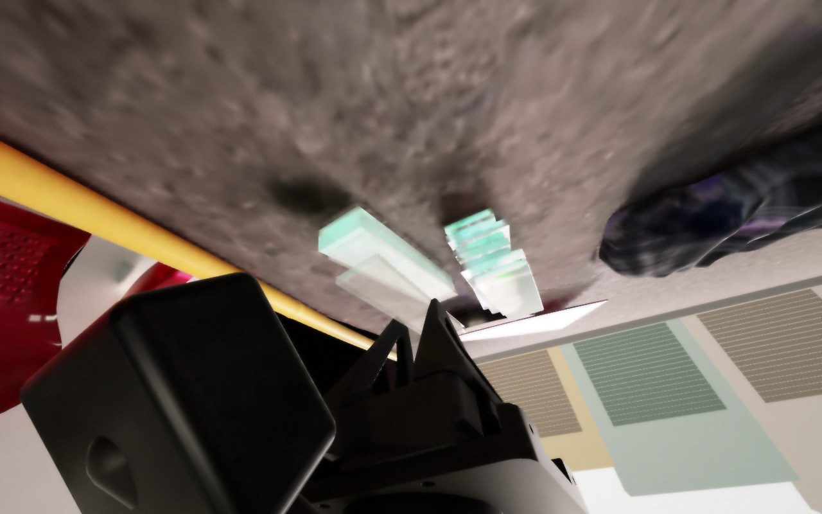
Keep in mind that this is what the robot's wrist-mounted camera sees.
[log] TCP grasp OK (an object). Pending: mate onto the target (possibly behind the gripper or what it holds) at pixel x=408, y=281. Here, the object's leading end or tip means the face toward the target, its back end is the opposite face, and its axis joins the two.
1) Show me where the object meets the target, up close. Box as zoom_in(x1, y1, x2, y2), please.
zoom_in(250, 210, 490, 450)
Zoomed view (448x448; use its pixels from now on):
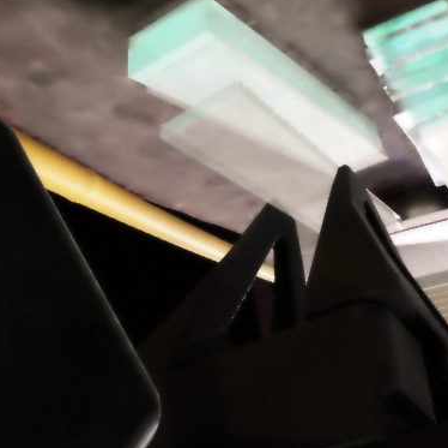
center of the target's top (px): (296, 133)
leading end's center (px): (305, 180)
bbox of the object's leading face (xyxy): [159, 79, 401, 241]
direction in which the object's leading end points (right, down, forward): [-0.15, -0.72, 0.68]
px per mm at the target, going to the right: 2.7
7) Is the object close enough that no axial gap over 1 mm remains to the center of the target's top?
no
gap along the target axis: 15.5 mm
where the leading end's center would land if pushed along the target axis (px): (298, 143)
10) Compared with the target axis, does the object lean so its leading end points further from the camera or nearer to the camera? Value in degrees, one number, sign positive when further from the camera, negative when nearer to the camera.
12
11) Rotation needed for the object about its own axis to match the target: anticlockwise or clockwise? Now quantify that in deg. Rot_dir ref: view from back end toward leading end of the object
anticlockwise, 1°
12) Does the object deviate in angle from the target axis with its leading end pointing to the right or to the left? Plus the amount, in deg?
0°
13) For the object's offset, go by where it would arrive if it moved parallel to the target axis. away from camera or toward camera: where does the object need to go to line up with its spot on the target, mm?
toward camera, 8.8 mm
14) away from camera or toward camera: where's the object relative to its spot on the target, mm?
away from camera, 8.8 mm
